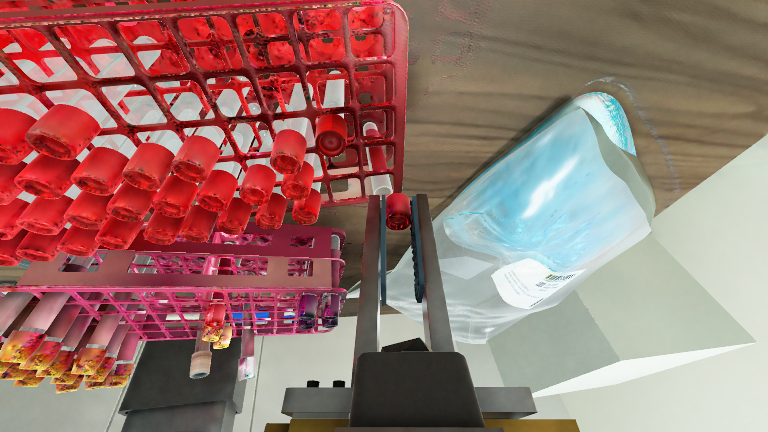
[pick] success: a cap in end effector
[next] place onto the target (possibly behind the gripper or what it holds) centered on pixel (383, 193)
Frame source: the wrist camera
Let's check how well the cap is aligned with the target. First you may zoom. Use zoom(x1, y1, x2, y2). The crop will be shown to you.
zoom(340, 150, 440, 250)
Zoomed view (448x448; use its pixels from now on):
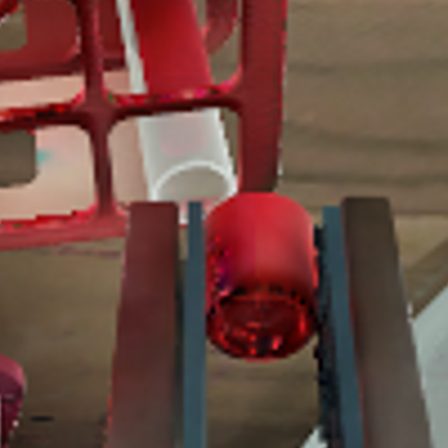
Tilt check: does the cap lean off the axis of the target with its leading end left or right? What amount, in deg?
Right, 9°
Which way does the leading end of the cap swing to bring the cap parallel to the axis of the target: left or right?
Left
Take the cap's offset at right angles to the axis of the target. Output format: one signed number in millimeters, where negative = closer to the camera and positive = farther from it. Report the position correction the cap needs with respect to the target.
-4
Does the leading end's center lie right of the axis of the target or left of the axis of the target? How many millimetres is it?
Right, 7 mm
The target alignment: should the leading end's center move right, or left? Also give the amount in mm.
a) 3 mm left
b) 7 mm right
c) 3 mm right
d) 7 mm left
d
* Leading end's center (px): [257, 231]
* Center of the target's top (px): [193, 194]
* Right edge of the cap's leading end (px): [313, 224]
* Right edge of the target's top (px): [236, 184]
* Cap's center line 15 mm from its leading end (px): [260, 320]
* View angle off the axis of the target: 45°
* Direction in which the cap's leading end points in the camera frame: [0.00, -0.75, 0.66]
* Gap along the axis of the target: 5 mm
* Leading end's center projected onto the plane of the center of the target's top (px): [249, 201]
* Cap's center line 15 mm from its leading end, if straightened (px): [279, 319]
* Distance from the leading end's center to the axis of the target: 8 mm
